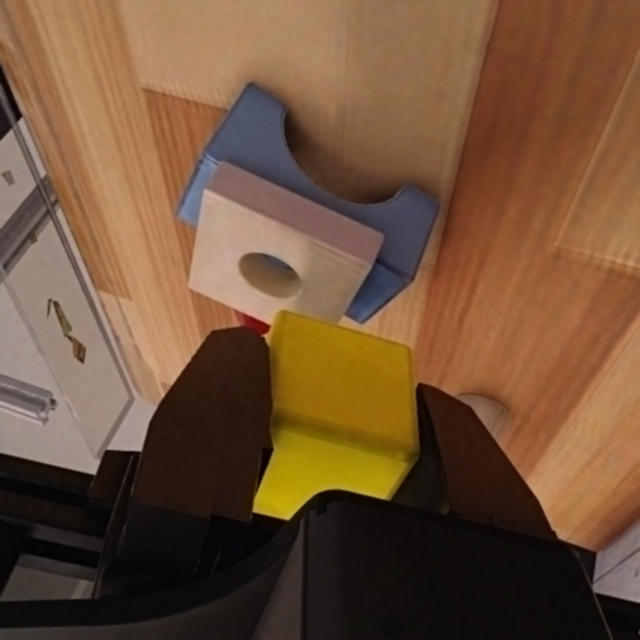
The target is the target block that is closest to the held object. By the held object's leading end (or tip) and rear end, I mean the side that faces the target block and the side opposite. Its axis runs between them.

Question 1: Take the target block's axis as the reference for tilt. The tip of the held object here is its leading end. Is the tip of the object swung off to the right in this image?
No.
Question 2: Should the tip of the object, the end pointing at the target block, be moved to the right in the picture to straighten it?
Yes
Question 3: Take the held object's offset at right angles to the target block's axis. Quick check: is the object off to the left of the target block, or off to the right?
It's off to the right.
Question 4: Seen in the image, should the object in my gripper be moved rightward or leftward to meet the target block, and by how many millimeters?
Leftward, 20.9 mm
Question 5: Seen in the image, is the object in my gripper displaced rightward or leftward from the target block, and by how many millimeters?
Rightward, 20.9 mm
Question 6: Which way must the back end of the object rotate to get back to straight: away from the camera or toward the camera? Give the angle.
Away from the camera, 20°
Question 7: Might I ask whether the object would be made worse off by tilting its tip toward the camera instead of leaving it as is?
No
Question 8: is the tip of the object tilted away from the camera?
yes
